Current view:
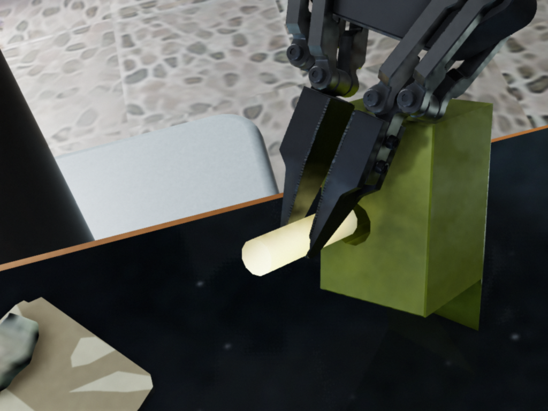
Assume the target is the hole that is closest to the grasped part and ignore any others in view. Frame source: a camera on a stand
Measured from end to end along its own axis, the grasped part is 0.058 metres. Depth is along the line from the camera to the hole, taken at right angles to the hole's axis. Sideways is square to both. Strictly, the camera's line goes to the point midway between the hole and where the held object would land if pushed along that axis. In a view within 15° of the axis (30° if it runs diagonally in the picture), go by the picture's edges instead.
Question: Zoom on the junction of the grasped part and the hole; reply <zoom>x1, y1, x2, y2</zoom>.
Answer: <zoom>260, 140, 400, 280</zoom>
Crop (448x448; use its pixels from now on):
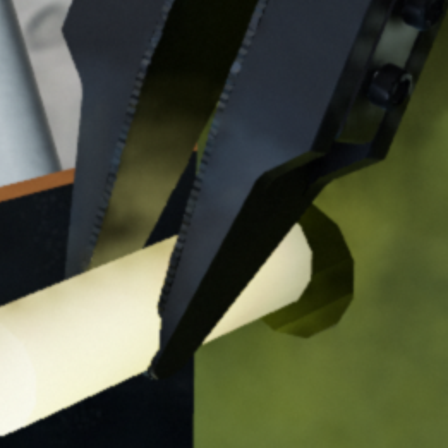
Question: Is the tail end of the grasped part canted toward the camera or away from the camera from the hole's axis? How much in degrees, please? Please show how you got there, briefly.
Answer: If it were straight, the grasped part would be seen about 37° from end-on
It's seen about 36° from end-on
Its tail end leans 37 - 36 = 1° toward the camera, so its leading end points away from the camera
Answer: 1° toward
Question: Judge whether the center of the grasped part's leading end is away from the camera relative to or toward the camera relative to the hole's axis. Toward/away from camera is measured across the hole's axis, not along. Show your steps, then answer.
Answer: Leading end at [266, 256], hole at [291, 266]
Gap along the axis ≈ 6.8 mm
Pushed straight in, it lands at [294, 243]
Its miss has a component of 12.4 px toward the camera
Scale that way ≈ 6.19 px/mm
Offset = 12.4 / 6.19 = 2.0 mm
Answer: Toward
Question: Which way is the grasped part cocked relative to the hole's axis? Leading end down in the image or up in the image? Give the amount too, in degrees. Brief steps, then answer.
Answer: Leading end at [266, 256]
50 mm back along its center line: [31, 357]
If it were straight, that would be at [30, 362]
The difference has a component of 4.3 px up in the image
At about 8.67 px/mm, that's 4.3 / 8.67 = 0.5 mm
Its tail end leans asin(0.5 / 50) = 1° that way, so its leading end points down in the image
Answer: 1° down
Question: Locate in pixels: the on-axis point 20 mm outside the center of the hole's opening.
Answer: [206, 306]
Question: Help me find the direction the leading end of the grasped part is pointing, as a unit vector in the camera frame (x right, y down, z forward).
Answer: [0.60, -0.22, 0.77]
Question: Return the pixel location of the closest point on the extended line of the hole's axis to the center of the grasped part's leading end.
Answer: [263, 279]
